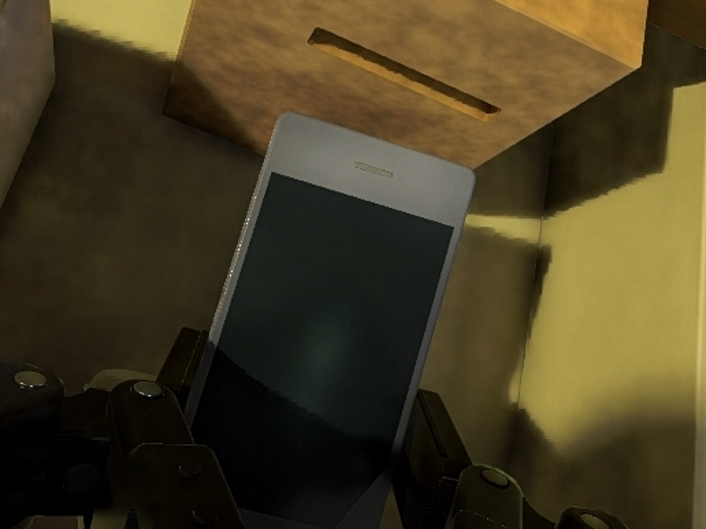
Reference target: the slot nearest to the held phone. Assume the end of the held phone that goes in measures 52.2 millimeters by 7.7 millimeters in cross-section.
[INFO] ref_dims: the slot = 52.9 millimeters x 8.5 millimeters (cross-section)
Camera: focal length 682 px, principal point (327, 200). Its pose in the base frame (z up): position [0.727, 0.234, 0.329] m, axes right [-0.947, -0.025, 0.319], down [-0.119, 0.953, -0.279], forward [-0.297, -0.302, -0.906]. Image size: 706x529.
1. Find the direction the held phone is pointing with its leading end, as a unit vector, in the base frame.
[-0.19, -0.95, 0.25]

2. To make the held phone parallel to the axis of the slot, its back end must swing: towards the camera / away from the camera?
towards

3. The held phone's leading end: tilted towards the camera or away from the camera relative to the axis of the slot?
towards

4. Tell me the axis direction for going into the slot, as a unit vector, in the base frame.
[-0.25, -0.97, 0.00]

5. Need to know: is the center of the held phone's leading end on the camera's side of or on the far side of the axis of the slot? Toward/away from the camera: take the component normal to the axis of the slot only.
far side

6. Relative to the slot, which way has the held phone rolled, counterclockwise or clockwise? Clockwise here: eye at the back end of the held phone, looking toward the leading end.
counterclockwise

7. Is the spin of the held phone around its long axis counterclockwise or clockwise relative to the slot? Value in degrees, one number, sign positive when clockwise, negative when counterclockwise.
-7

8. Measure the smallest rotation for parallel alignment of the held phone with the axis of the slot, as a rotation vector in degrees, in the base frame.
[14, -4, -3]

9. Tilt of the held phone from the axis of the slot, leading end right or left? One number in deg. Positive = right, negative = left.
1
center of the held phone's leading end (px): (380, 140)
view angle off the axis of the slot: 57 degrees
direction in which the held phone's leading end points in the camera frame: [0.29, -0.95, 0.11]
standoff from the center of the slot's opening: 17.2 mm
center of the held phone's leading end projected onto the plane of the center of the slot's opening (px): (395, 83)
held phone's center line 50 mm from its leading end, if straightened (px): (329, 330)
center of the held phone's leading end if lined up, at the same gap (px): (390, 134)
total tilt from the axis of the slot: 15 degrees
